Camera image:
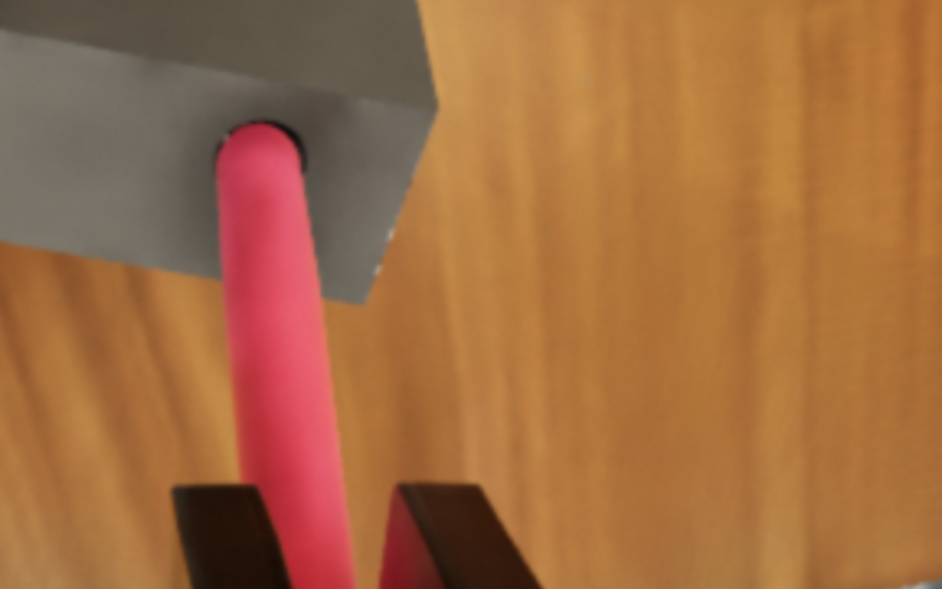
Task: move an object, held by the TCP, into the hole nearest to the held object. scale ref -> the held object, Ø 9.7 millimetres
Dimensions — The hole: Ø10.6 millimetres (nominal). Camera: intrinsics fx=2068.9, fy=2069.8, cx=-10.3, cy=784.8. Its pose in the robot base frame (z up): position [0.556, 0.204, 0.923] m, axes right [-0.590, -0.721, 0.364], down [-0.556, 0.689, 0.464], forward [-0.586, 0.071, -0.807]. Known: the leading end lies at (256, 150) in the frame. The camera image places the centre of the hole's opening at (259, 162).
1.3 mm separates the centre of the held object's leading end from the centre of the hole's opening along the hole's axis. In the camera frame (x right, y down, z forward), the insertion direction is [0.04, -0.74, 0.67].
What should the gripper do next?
Shift the object 2.4 mm away from the viewer. Then push it straight in.
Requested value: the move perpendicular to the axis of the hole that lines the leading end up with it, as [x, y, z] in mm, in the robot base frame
[-2.2, 0.7, -0.4]
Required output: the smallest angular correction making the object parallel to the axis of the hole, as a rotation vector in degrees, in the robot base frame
[-1, -1, 0]
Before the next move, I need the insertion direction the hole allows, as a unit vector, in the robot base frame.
[0.00, -0.49, -0.87]
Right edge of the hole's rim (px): (307, 156)
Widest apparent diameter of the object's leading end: 74 px
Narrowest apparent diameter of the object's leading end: 64 px
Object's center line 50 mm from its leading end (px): (285, 428)
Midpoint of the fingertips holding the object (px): (306, 587)
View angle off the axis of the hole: 32 degrees
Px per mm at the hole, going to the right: 9.1
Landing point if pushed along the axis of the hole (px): (255, 144)
